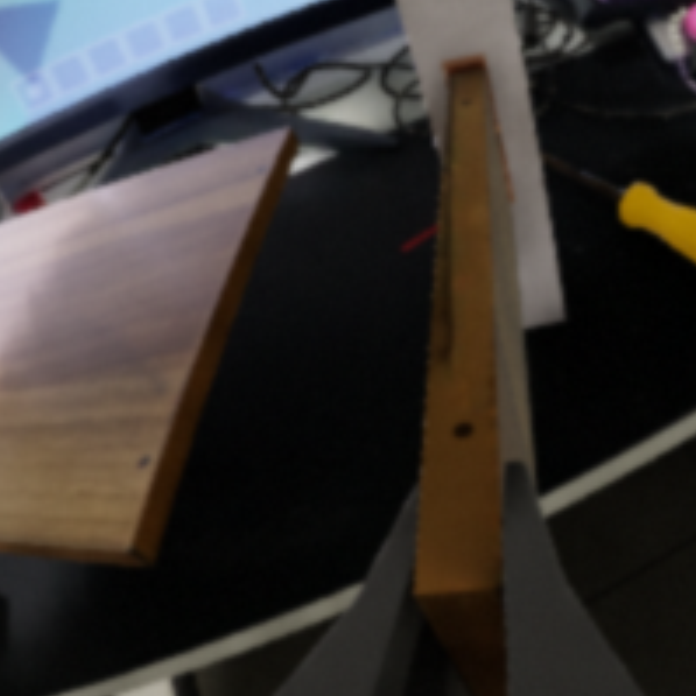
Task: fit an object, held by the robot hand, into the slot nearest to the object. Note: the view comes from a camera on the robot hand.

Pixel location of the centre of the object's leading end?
(482, 147)

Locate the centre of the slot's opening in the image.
(480, 137)

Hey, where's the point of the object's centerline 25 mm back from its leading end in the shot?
(483, 177)

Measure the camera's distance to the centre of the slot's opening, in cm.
29.5 cm

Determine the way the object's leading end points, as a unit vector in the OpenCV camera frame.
[0.01, -0.54, 0.84]

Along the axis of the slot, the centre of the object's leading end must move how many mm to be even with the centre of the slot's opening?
Hard to tell from this far: roughly 2 to 32 mm. A closer look would settle it.

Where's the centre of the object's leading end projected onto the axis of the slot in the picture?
(482, 147)

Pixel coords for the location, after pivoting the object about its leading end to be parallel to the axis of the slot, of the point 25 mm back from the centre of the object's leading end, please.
(489, 186)

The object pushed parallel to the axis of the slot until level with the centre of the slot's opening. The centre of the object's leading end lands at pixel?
(480, 137)

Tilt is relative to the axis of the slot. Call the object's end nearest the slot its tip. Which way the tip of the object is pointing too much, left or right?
It points too much to the right.

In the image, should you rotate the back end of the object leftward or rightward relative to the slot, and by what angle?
Rightward, 4°

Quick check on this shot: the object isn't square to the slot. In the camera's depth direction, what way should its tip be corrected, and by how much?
Toward the camera, 9°

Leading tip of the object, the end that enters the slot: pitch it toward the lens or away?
Toward the lens

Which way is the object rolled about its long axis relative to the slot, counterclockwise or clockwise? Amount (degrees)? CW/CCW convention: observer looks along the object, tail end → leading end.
0°
